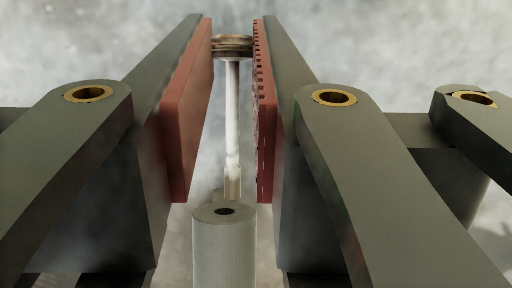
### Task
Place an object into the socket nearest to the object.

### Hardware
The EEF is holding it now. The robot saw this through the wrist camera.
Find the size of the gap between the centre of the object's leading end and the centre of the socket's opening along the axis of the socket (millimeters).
5.9 mm
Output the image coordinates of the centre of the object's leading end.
x=232, y=197
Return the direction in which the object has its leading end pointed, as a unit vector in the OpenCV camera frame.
[-0.01, 0.99, 0.17]
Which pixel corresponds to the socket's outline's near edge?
x=224, y=215
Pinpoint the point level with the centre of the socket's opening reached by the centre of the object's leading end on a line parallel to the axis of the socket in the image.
x=232, y=213
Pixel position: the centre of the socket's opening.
x=224, y=211
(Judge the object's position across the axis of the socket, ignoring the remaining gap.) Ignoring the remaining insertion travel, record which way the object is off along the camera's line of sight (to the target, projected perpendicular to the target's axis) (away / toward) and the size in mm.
Toward, 2.1 mm
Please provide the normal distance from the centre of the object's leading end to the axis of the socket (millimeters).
3.5 mm
